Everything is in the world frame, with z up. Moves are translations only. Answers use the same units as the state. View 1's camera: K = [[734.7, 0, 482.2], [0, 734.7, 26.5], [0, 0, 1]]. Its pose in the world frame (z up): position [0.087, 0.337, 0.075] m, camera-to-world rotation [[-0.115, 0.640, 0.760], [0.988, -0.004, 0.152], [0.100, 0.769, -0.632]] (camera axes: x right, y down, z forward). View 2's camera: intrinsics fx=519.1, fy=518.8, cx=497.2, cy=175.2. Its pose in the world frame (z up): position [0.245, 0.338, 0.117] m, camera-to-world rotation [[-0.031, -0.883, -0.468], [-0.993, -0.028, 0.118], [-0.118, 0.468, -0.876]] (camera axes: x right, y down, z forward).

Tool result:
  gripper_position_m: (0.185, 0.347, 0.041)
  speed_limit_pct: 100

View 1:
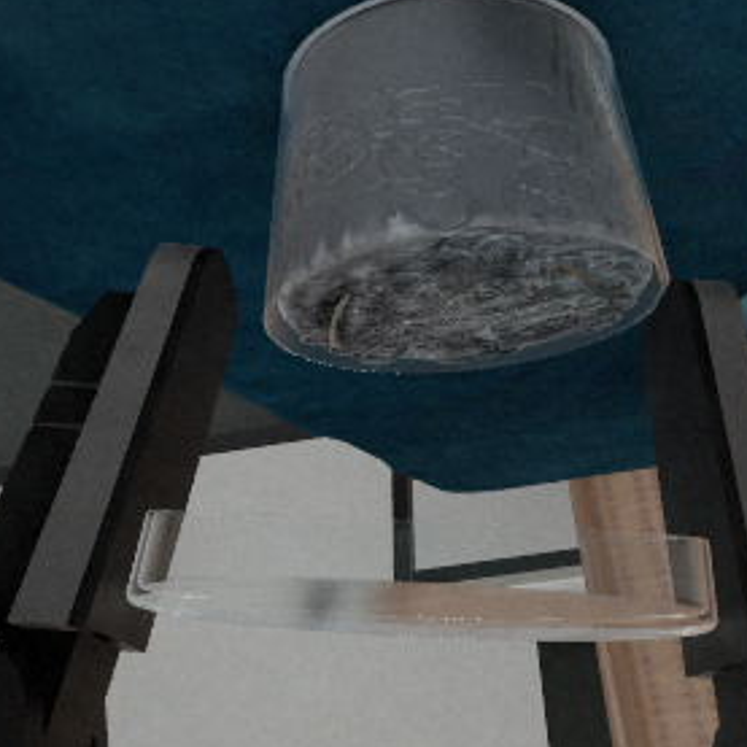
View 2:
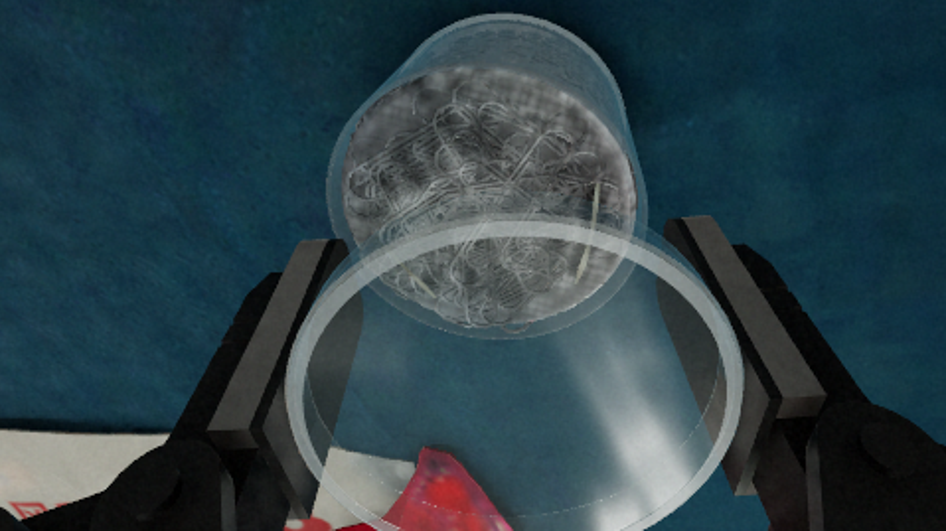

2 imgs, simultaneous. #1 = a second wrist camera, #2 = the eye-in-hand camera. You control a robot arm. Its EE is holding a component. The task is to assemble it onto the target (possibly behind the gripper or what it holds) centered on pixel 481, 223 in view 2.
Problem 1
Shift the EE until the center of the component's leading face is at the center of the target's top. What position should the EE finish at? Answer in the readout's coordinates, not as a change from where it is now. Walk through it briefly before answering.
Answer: Now at (0.185, 0.347, 0.041)
Move by (0.010, 0.008, -0.025)
x: 0.185 + 0.010 = 0.195
y: 0.347 + 0.008 = 0.355
z: 0.041 - 0.025 = 0.016
=> (0.195, 0.355, 0.016)

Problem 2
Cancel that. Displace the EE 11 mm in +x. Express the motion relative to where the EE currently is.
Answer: (0.011, 0.000, 0.000)
